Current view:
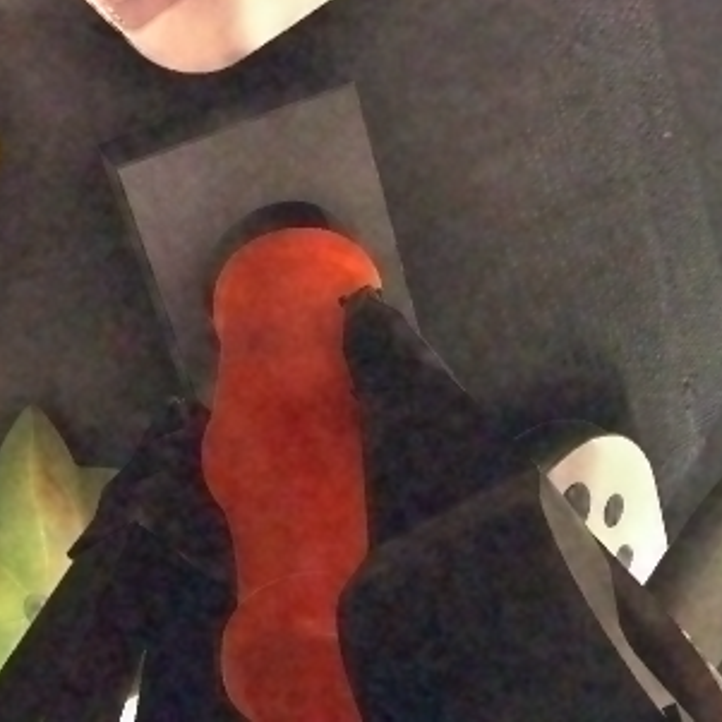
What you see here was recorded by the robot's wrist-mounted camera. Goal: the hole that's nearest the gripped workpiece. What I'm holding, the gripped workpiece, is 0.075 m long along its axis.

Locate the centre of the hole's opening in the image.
[282, 279]
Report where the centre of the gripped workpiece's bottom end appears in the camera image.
[298, 291]
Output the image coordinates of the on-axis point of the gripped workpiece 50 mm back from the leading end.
[307, 510]
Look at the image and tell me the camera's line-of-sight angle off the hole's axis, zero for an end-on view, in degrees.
27°
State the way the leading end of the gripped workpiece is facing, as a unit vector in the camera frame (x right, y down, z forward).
[-0.05, -0.45, 0.89]
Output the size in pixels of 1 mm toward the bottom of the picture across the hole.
5.0
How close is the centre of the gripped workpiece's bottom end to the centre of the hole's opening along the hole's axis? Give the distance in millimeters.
9.1 mm
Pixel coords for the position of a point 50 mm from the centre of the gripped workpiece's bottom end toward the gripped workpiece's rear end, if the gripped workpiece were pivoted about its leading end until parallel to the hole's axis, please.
[425, 414]
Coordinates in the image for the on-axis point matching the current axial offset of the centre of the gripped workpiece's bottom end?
[298, 295]
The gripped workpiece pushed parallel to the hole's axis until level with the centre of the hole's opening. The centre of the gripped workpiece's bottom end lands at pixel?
[282, 275]
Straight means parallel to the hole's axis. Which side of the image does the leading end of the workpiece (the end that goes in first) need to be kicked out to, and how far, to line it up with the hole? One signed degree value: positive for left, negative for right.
18°
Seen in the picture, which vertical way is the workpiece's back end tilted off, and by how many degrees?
Down, 15°
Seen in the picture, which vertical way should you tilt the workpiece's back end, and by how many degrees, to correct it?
Up, 15°
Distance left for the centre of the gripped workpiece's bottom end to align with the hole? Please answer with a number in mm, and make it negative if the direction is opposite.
-0.1
